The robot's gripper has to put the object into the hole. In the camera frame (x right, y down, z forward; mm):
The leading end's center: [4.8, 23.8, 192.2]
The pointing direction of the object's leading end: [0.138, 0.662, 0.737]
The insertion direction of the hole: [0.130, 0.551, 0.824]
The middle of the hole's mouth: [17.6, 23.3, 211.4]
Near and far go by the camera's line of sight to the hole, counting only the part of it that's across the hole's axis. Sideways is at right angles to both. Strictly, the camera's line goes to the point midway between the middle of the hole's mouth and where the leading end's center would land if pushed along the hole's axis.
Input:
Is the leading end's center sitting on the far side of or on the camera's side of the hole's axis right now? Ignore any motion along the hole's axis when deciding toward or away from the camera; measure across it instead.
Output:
camera's side
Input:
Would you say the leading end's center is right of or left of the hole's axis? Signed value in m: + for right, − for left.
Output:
-0.0121
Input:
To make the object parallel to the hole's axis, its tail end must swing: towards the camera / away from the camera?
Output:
towards
